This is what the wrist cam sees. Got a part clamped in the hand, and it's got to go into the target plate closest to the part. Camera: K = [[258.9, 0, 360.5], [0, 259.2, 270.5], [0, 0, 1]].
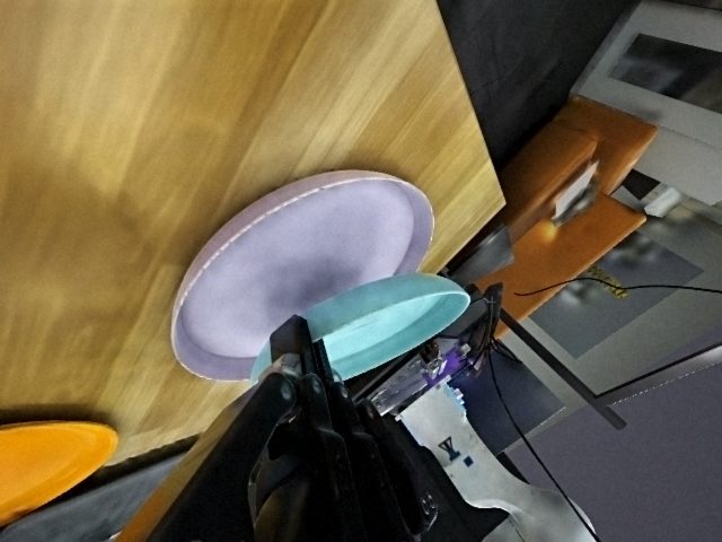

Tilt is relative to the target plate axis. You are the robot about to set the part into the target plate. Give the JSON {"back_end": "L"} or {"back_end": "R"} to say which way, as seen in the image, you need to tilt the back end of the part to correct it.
{"back_end": "R"}
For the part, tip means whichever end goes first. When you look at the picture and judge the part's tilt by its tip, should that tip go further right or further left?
The tip should go further left.
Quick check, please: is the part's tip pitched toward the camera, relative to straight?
Yes
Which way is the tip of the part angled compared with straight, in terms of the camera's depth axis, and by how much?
Toward the camera, 2.3°
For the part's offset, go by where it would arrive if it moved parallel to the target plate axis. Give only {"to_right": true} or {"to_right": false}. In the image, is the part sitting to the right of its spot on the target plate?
{"to_right": true}
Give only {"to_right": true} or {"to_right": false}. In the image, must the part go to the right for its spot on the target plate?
{"to_right": false}
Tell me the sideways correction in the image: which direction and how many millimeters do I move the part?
Left, 5.6 mm
